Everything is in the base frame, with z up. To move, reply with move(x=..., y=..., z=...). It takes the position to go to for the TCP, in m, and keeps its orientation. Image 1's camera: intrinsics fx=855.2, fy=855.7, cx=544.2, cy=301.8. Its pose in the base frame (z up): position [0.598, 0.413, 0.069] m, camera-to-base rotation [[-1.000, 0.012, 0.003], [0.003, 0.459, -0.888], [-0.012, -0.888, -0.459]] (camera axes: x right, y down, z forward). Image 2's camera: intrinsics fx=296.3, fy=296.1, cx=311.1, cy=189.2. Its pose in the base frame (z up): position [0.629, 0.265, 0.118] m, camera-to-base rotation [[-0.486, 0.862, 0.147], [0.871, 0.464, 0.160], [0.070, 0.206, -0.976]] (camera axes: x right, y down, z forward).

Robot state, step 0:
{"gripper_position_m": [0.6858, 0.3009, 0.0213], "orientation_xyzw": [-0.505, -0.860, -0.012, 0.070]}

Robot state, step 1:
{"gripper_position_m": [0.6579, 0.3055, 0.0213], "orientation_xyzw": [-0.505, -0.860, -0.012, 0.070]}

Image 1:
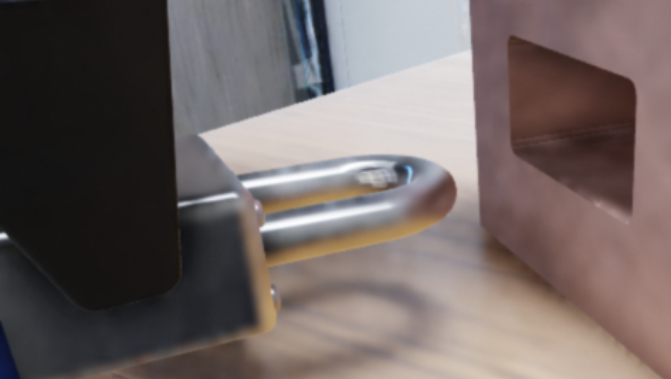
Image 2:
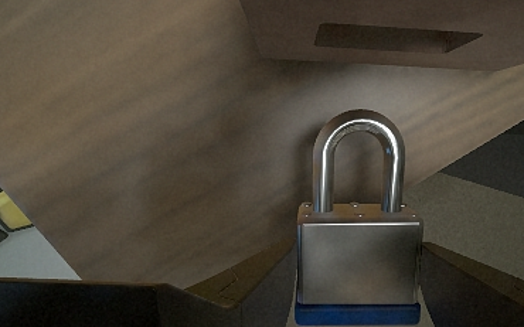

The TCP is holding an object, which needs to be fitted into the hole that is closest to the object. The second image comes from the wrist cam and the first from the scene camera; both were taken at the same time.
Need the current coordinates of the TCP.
[0.6579, 0.3055, 0.0213]
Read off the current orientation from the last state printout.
[-0.505, -0.860, -0.012, 0.070]
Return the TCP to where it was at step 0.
move(x=0.6858, y=0.3009, z=0.0213)
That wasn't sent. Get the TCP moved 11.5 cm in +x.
move(x=0.7729, y=0.3055, z=0.0213)
